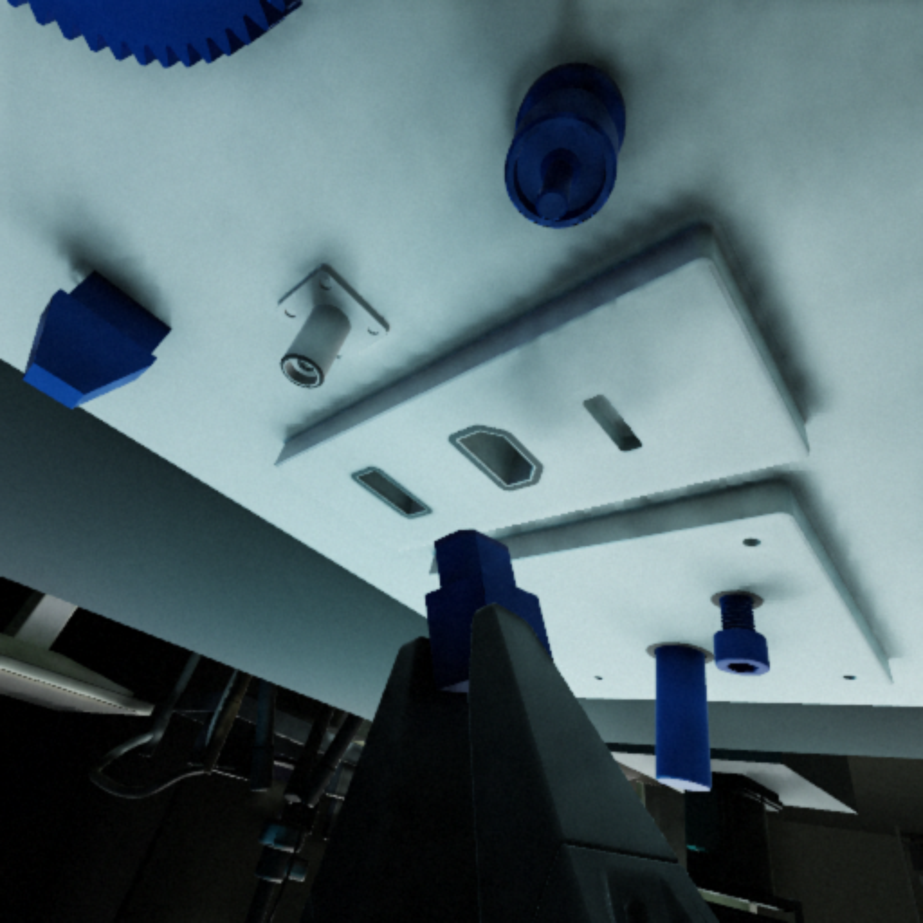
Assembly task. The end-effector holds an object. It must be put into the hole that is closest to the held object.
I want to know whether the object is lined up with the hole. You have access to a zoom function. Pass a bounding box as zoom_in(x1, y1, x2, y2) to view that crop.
zoom_in(370, 360, 670, 660)
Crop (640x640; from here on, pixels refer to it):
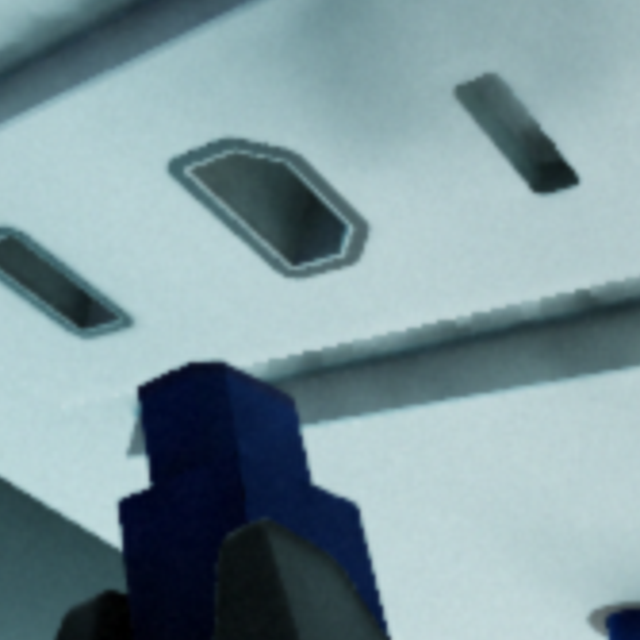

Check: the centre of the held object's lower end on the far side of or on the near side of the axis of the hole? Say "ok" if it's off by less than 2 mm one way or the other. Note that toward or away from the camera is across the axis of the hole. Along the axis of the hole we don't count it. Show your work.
Leading end at x=224, y=395, hole at x=278, y=209
Gap along the axis ≈ 23.5 mm
Pushed straight in, it lands at x=268, y=198
Its miss has a component of 8.4 px to the near side
Scale that way ≈ 5.76 px/mm
Offset = 8.4 / 5.76 = 1.5 mm
So: ok

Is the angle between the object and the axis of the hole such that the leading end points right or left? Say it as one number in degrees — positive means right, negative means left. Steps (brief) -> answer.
Leading end at x=224, y=395
10 mm back along its center line: x=243, y=499
If it were straight, that would be at x=201, y=496
The difference has a component of 41.9 px right
At about 11.44 px/mm, that's 41.9 / 11.44 = 3.7 mm
Its back end leans asin(3.7 / 10) = 22° that way, so its leading end points left
So: -22

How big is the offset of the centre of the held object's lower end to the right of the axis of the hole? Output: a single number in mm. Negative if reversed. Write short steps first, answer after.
Leading end at x=224, y=395, hole at x=278, y=209
Gap along the axis ≈ 23.5 mm
Pushed straight in, it lands at x=268, y=198
Its miss has a component of 11.7 px left
Scale that way ≈ 9.5 px/mm
Offset = 11.7 / 9.5 = 1.2 mm
So: -1.2
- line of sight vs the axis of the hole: 53°
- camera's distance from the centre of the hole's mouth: 11.9 cm
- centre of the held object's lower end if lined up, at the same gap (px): x=235, y=405
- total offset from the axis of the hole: 1.9 mm
